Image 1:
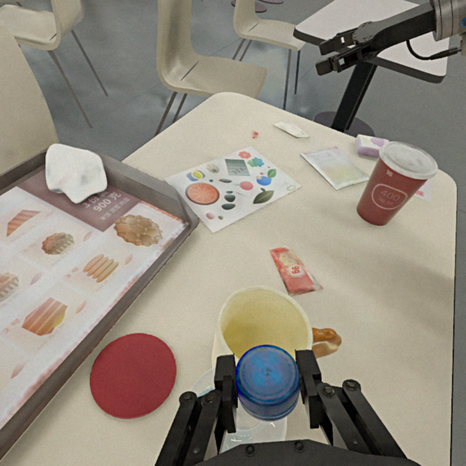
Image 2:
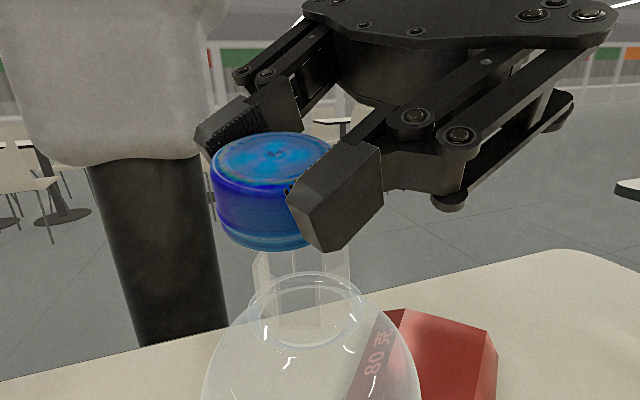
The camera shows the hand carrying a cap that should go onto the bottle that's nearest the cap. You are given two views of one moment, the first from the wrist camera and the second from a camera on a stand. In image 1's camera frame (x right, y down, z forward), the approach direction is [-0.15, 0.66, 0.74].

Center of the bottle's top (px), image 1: [248, 394]
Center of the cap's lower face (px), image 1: [267, 389]
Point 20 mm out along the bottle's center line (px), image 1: [256, 382]
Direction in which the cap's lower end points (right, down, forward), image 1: [0.10, 0.78, 0.62]
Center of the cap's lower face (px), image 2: [280, 211]
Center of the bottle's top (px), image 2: [302, 254]
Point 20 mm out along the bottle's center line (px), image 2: [297, 181]
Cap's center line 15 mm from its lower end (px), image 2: [275, 162]
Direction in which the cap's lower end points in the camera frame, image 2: [0.00, 0.81, 0.58]
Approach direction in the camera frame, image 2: [0.05, 0.95, 0.32]
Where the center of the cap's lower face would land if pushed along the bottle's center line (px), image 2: [283, 245]
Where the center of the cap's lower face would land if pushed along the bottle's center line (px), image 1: [263, 395]
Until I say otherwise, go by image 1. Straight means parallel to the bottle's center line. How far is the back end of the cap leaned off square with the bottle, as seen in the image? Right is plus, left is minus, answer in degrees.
-14°
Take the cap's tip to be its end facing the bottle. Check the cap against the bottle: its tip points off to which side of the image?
Right
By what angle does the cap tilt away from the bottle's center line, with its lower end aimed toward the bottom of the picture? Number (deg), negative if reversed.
10
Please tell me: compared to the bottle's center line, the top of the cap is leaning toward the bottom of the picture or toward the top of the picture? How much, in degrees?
Up, 10°
